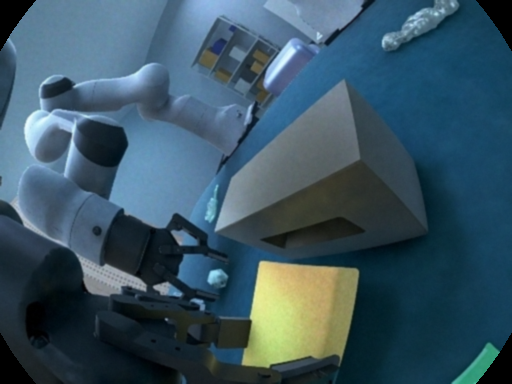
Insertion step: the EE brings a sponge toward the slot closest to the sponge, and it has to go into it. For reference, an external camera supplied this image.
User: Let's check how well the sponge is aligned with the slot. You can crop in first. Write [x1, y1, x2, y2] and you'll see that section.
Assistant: [180, 114, 450, 384]
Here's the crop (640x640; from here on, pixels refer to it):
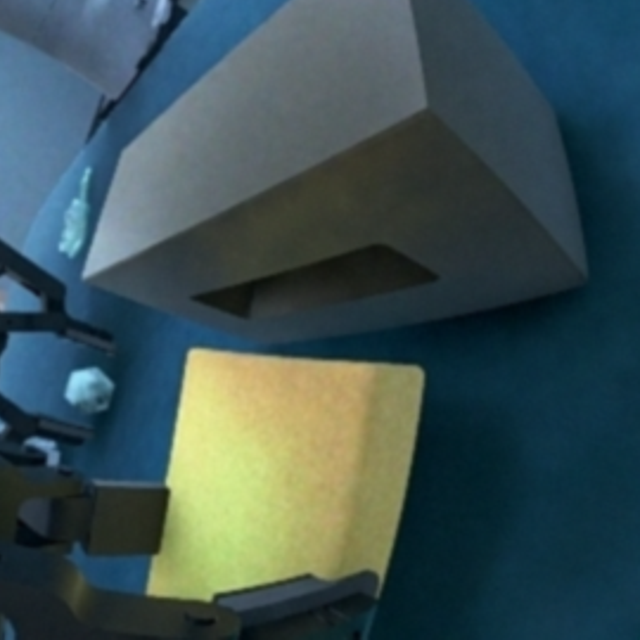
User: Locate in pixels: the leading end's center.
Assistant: (289, 358)
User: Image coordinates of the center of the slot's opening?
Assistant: (298, 292)
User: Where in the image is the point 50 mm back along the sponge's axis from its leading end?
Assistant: (258, 546)
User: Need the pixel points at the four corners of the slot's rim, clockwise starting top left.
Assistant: (185, 297), (381, 241), (444, 278), (248, 320)
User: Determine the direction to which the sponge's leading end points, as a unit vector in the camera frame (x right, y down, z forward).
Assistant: [0.15, -0.93, 0.34]
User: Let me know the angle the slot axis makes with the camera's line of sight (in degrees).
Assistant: 71°
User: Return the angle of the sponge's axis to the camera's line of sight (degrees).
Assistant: 89°
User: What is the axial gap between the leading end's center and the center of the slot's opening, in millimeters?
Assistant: 17.4 mm
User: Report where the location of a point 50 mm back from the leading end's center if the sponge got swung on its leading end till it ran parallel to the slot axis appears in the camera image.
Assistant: (250, 556)
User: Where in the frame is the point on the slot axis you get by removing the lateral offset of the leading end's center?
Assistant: (288, 358)
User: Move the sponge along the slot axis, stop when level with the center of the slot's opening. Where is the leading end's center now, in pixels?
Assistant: (298, 292)
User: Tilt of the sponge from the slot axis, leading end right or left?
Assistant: left
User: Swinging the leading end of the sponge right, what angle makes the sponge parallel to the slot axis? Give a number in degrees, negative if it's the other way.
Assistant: 2
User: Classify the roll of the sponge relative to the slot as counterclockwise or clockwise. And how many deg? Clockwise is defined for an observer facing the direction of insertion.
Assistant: 0°
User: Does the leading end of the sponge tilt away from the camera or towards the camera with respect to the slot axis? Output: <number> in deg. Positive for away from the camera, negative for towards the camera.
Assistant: -10
